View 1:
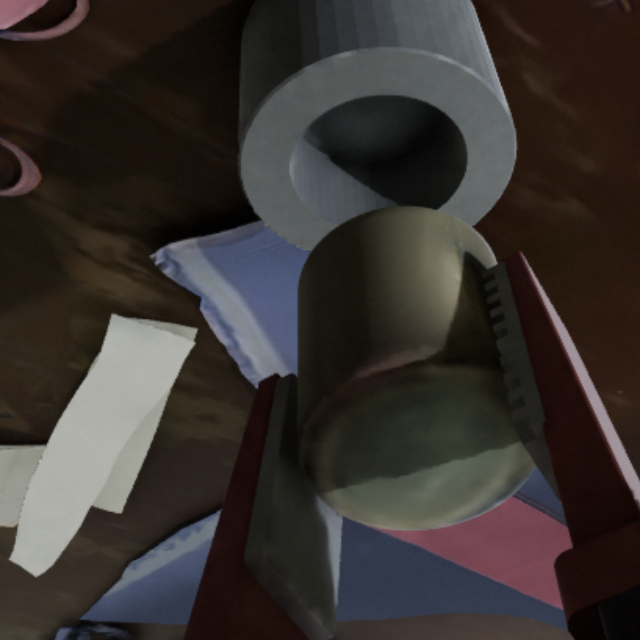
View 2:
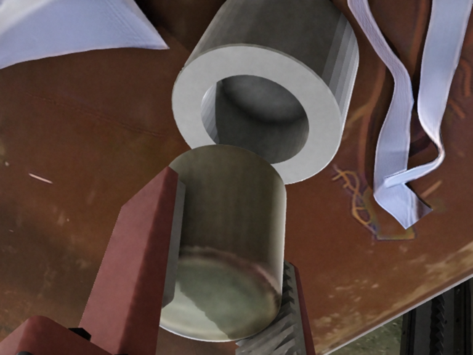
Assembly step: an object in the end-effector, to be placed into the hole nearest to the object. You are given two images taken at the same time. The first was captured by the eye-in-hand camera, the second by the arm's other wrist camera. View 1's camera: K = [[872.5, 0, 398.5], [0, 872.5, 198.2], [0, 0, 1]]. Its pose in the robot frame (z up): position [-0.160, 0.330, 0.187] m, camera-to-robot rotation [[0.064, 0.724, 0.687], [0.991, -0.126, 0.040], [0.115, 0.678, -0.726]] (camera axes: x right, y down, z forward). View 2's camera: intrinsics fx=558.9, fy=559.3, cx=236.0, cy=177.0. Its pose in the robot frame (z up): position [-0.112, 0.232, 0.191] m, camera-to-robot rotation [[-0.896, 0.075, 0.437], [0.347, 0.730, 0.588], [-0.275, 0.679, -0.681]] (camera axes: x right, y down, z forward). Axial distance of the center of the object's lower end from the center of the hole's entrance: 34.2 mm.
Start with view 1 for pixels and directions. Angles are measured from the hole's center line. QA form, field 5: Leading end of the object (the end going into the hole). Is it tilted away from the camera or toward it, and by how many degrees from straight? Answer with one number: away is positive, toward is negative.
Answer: 11°
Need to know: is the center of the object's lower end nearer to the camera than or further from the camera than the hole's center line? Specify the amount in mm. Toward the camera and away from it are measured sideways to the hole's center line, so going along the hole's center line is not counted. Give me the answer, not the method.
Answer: 0.5 mm further
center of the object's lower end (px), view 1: (398, 286)
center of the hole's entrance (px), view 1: (379, 167)
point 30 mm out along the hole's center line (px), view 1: (395, 268)
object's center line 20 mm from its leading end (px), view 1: (409, 358)
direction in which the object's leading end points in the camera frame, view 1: [-0.10, -0.53, 0.84]
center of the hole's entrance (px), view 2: (253, 122)
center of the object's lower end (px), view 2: (224, 191)
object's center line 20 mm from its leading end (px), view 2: (215, 239)
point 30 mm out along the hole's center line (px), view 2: (229, 181)
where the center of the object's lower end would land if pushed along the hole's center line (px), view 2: (252, 123)
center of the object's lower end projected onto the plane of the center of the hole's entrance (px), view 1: (380, 168)
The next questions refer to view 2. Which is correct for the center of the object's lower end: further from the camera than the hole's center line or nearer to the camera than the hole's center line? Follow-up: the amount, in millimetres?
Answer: 0.4 mm further
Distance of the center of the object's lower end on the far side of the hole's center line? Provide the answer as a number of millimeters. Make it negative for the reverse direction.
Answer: 0.4
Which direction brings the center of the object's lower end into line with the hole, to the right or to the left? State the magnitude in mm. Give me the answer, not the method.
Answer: 0.3 mm right
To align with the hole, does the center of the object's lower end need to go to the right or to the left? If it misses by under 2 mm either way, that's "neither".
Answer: neither
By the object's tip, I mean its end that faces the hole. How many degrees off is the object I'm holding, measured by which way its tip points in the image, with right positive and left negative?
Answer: -9°
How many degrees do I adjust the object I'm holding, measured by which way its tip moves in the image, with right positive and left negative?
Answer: 9°
